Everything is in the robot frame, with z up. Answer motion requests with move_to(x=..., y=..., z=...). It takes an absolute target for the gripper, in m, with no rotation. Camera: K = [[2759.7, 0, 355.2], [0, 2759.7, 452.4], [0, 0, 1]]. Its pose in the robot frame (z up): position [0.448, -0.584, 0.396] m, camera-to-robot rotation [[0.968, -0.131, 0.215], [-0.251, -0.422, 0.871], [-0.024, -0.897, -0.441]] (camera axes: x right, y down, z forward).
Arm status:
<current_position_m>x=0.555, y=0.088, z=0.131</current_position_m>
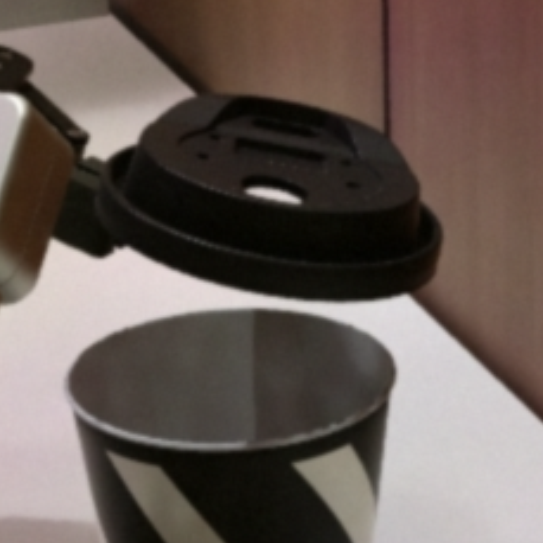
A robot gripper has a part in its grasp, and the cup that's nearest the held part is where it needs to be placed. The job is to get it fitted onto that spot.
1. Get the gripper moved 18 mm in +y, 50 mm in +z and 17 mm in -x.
move_to(x=0.538, y=0.106, z=0.181)
